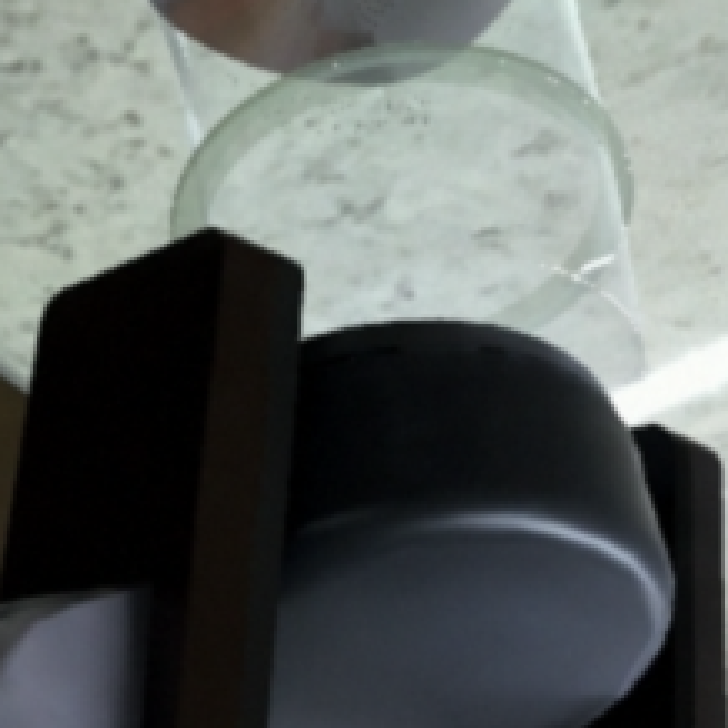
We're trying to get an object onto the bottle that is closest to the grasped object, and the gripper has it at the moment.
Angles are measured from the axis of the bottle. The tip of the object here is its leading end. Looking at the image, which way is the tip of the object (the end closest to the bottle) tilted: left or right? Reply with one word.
left
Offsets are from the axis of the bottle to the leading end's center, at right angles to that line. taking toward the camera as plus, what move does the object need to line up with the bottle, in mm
+4 mm
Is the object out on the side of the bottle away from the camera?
Yes
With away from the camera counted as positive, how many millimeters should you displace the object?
-4 mm
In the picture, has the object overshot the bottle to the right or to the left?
It has overshot to the left.
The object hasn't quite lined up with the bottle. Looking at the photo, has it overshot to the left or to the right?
It has overshot to the left.
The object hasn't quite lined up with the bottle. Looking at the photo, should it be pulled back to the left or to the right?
It should be pulled back to the right.
